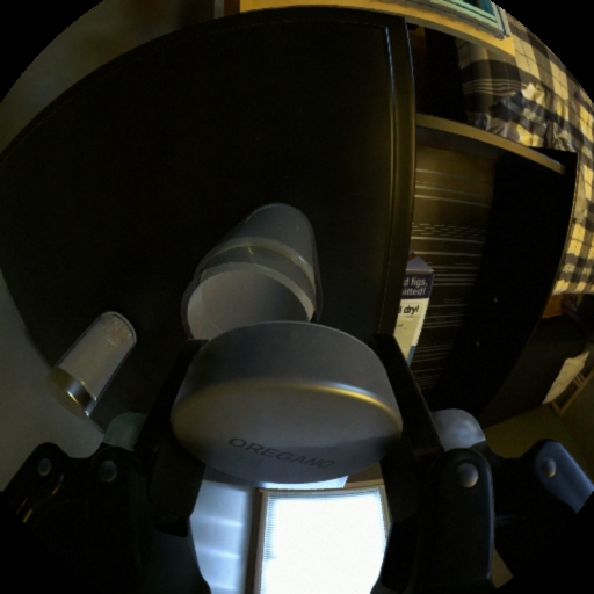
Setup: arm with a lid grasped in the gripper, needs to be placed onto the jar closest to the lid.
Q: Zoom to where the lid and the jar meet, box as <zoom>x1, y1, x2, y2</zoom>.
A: <zoom>140, 180, 440, 480</zoom>
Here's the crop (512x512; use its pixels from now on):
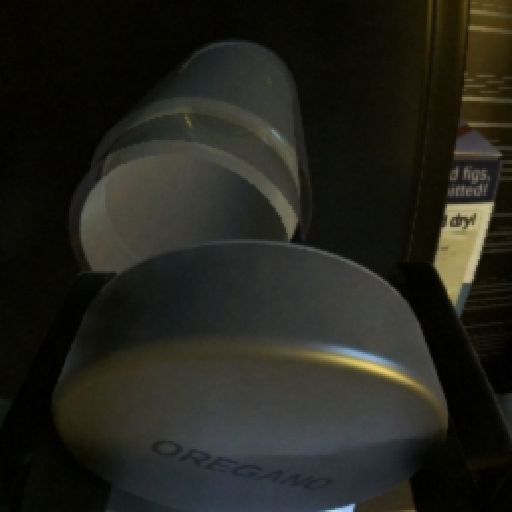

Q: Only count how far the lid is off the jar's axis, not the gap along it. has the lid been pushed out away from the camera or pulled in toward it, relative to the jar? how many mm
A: pushed out away from the camera, 2.1 mm

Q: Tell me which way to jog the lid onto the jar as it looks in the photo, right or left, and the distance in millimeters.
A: Left, 12.8 millimeters
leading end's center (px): (250, 374)
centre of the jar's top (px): (194, 214)
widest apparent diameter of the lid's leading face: 338 px
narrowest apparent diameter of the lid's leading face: 209 px
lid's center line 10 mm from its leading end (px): (248, 441)
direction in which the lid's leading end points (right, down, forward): [0.00, -0.50, 0.86]
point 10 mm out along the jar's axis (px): (184, 246)

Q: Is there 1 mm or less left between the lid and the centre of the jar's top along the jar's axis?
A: no
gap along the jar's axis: 31.8 mm
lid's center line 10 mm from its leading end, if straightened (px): (246, 441)
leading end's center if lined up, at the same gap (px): (154, 347)
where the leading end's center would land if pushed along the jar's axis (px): (259, 236)
